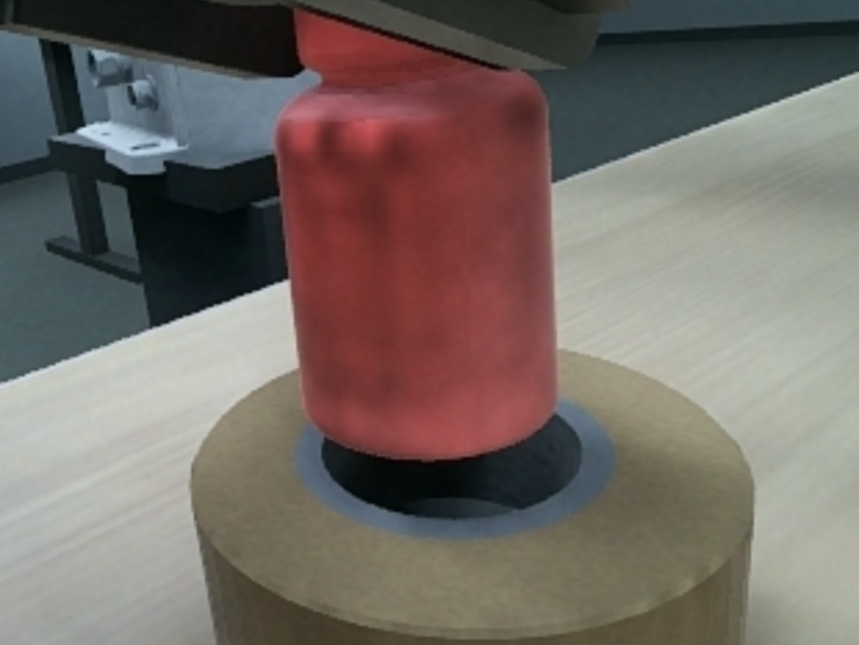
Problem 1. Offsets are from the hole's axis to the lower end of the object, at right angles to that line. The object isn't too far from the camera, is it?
No, it isn't.
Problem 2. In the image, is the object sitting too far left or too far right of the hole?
Left
